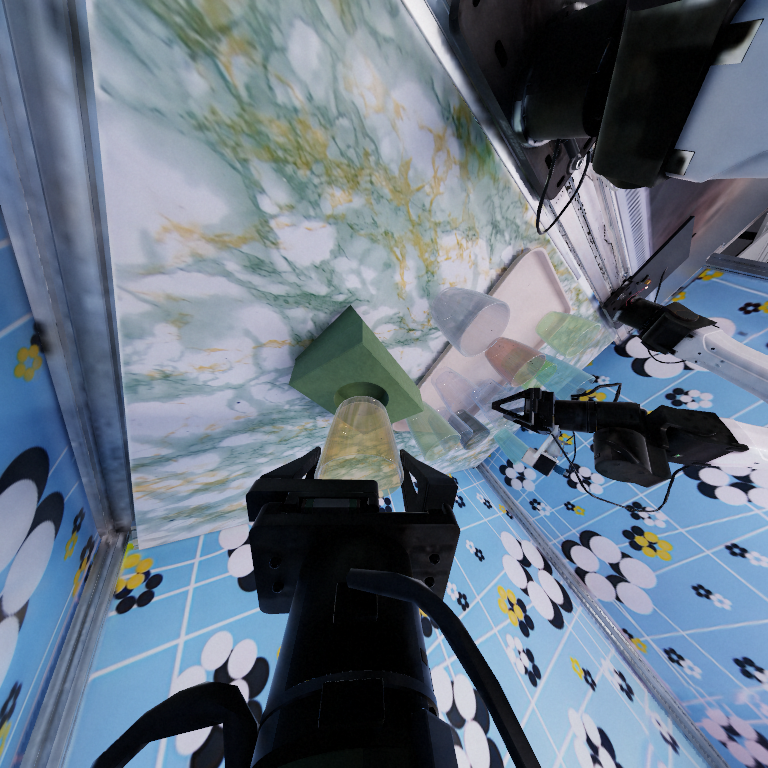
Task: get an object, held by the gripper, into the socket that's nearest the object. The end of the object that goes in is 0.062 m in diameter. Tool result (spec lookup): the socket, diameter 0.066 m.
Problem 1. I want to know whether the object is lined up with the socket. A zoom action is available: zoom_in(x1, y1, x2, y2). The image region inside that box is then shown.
zoom_in(260, 340, 450, 530)
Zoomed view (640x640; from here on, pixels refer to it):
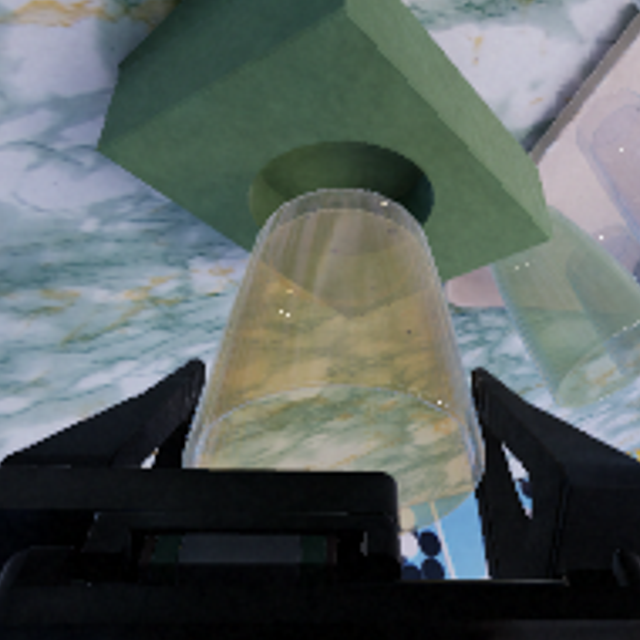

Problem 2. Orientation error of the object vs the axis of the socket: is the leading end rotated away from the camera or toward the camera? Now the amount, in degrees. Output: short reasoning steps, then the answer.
Leading end at (342, 248)
50 mm back along its center line: (339, 376)
If it were straight, that would be at (341, 393)
The difference has a component of 14.4 px toward the camera
At about 1.58 px/mm, that's 14.4 / 1.58 = 9.1 mm
Its back end leans asin(9.1 / 50) = 10° that way, so its leading end points away from the camera
Answer: 10 deg away

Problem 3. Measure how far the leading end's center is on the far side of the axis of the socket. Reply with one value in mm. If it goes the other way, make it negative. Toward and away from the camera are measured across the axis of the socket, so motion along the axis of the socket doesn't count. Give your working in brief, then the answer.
Leading end at (342, 248), socket at (342, 203)
Gap along the axis ≈ 24.2 mm
Pushed straight in, it lands at (342, 192)
Its miss has a component of 11.6 px toward the camera
Scale that way ≈ 1.77 px/mm
Offset = 11.6 / 1.77 = 6.6 mm
Answer: -6.6

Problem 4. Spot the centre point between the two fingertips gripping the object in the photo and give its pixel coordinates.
(341, 383)

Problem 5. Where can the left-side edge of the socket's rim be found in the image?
(248, 203)

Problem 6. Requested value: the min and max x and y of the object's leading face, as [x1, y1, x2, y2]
[258, 185, 424, 304]

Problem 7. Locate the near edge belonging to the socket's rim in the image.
(342, 140)

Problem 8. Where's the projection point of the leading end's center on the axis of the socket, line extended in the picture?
(341, 260)
